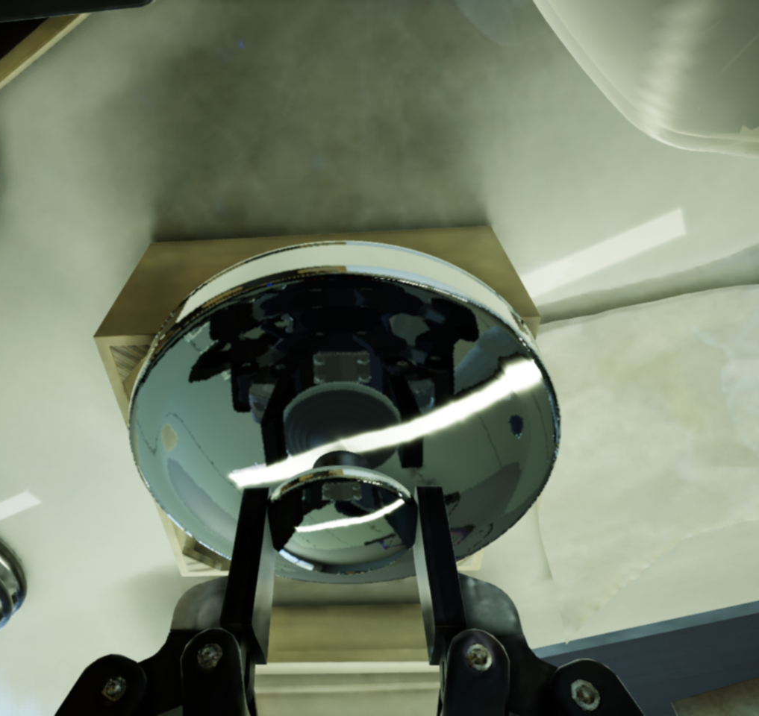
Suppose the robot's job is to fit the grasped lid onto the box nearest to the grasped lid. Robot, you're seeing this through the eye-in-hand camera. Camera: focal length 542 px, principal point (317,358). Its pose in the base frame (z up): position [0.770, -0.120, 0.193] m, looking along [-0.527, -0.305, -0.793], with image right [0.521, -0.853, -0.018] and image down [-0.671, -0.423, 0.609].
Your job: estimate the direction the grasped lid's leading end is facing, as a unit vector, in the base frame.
[-0.04, -0.04, -1.00]
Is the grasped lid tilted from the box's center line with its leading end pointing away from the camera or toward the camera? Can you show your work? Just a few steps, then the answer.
Leading end at (341,427)
30 mm back along its center line: (341,499)
If it were straight, that would be at (342,503)
The difference has a component of 3.7 px toward the camera
At about 2.27 px/mm, that's 3.7 / 2.27 = 1.6 mm
Its back end leans asin(1.6 / 30) = 3° that way, so its leading end points away from the camera
Answer: Away
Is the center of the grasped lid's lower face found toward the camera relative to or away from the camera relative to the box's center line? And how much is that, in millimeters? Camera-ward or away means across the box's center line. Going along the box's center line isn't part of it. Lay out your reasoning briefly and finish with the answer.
Leading end at (341,427), box at (322,475)
Gap along the axis ≈ 4.1 mm
Pushed straight on, it lands at (340,418)
Its miss has a component of 57.3 px toward the camera
Scale that way ≈ 2.0 px/mm
Offset = 57.3 / 2.0 = 28.6 mm
Answer: Toward, 28.6 mm
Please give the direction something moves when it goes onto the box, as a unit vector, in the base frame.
[0.00, 0.00, -1.00]
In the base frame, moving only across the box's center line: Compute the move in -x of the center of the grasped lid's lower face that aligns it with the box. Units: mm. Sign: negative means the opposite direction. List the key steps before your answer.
Move right ≈ -6.4 mm, along [0.54, -0.84, 0.00]
Move away from the camera ≈ 28.7 mm, along [-0.84, -0.54, 0.00]
x: -6.4 × 0.54 + 28.7 × -0.84 = -27.6 mm
Answer: +27.6
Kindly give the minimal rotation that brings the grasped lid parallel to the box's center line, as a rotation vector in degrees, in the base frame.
[2, -2, 0]
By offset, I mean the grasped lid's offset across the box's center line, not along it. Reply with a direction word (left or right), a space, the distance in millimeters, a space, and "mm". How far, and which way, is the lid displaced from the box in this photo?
right 6.4 mm
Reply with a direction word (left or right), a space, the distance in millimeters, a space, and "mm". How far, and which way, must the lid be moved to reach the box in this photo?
left 6.4 mm
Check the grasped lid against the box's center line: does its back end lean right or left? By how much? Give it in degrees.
Left, 1°
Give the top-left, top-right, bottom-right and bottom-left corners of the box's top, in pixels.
(85,335), (542,316), (484,572), (181,577)
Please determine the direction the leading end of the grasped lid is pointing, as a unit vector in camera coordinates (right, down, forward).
[0.04, -0.56, 0.82]
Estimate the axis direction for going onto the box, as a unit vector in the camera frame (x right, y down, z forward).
[0.02, -0.61, 0.79]
